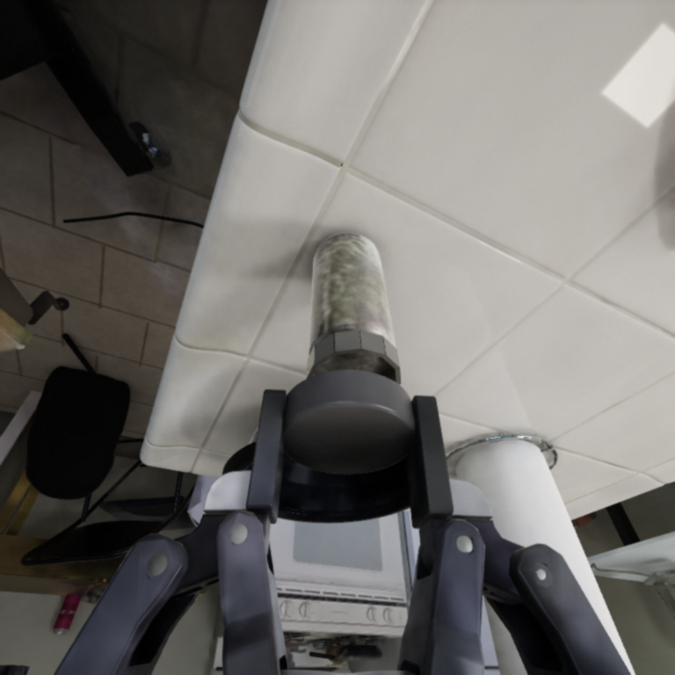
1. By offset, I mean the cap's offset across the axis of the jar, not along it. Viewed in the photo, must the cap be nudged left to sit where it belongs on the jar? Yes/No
No

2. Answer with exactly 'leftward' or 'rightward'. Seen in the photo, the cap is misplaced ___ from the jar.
leftward

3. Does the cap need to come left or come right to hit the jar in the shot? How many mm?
Right, 3 mm

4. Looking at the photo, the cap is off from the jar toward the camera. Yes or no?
Yes

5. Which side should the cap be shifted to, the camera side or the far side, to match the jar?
The far side, 12 mm.

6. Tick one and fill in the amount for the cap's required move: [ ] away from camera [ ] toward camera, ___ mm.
Away from camera, 12 mm
